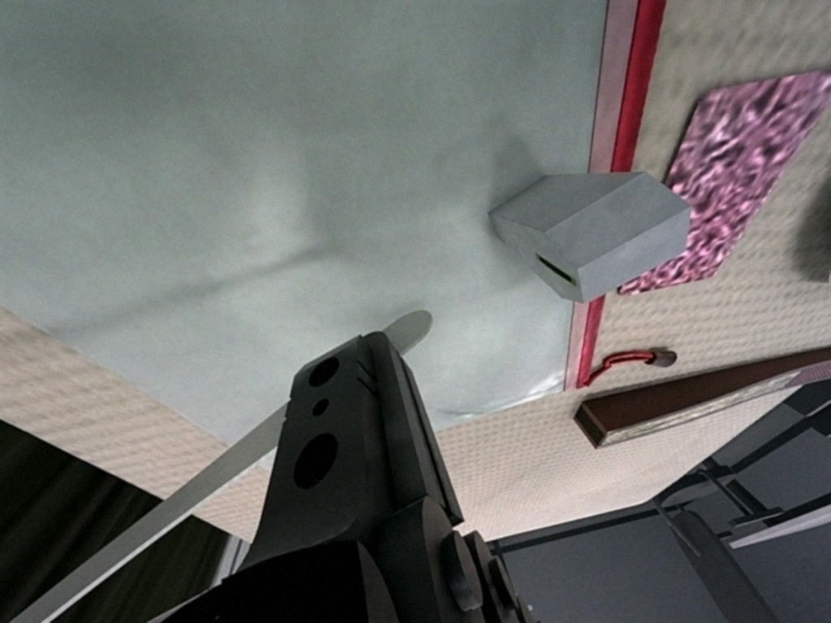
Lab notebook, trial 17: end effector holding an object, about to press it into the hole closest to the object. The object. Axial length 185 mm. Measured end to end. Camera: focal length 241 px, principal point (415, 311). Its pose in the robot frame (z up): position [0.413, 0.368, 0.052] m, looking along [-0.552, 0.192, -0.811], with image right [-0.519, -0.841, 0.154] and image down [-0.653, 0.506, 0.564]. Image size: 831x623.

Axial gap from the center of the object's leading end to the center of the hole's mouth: 35.1 mm
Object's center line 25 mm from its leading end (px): (356, 369)
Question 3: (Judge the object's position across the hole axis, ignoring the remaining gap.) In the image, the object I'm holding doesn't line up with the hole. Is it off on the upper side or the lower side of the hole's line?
upper
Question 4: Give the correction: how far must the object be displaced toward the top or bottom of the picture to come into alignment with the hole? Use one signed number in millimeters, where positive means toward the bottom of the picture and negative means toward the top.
+6.4 mm
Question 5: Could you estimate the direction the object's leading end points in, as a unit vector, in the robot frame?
[-0.12, -0.93, -0.35]
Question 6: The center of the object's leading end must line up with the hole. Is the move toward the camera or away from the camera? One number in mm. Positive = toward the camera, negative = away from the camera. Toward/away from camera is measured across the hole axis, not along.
-5.2
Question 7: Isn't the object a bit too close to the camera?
Yes
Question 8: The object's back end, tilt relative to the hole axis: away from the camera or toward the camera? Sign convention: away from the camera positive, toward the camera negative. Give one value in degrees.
-20.4
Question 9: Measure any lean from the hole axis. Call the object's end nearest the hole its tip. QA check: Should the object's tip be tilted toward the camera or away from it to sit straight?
The tip should be tilted 20.4° toward the camera.
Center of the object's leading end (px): (430, 313)
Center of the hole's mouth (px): (554, 268)
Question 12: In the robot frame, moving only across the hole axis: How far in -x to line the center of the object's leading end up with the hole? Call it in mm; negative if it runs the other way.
8.3
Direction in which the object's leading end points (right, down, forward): [0.79, -0.59, 0.17]
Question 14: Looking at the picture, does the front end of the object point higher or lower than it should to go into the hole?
higher
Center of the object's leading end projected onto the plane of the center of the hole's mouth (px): (547, 244)
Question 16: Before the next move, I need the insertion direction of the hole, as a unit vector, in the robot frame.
[0.00, -1.00, 0.00]
